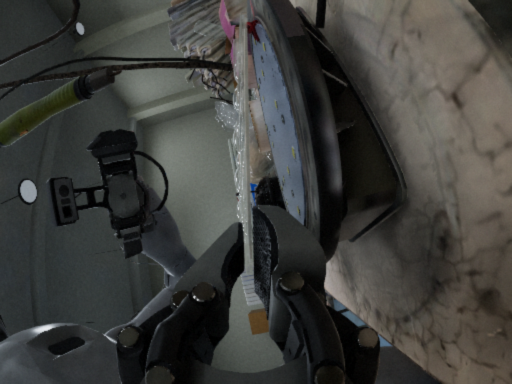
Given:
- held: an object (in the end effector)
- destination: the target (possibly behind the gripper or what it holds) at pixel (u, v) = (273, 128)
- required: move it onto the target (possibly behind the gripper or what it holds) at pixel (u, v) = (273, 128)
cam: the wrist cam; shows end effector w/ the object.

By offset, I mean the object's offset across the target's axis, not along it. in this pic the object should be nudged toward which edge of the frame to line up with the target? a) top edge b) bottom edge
a

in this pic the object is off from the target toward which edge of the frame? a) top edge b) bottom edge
b

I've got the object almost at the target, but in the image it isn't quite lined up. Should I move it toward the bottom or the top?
top

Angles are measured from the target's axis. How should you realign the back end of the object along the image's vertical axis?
Tilt it down

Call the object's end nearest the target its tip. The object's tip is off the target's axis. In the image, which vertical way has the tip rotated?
Down
